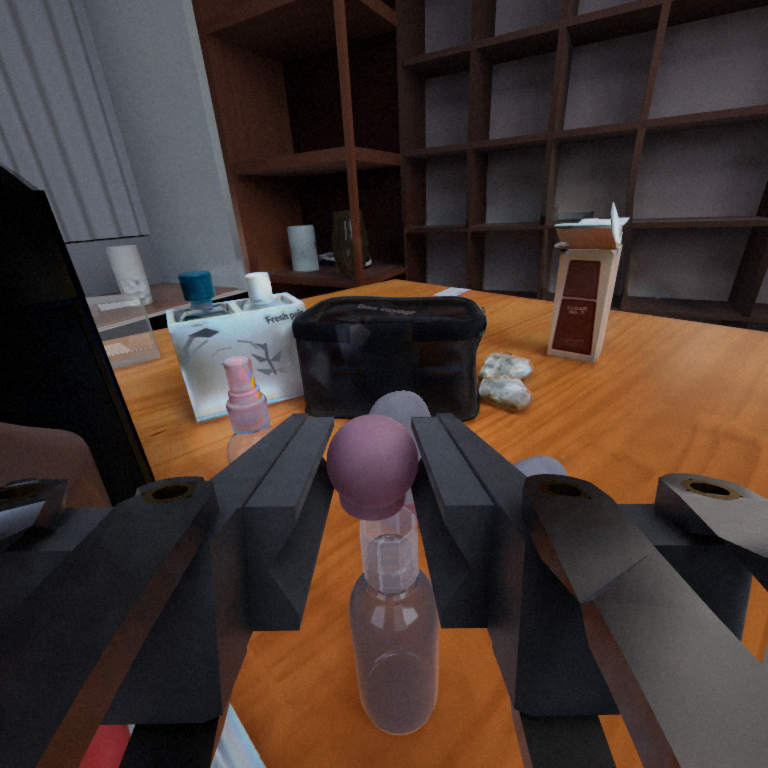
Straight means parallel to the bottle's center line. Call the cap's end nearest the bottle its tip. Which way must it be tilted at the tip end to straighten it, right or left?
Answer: right
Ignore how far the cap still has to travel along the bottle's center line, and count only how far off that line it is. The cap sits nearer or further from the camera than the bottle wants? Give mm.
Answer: Nearer, 1.3 mm.
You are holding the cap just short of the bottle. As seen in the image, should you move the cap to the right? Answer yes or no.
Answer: Yes
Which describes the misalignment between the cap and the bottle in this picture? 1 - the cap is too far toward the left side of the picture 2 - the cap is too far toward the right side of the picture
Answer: 1
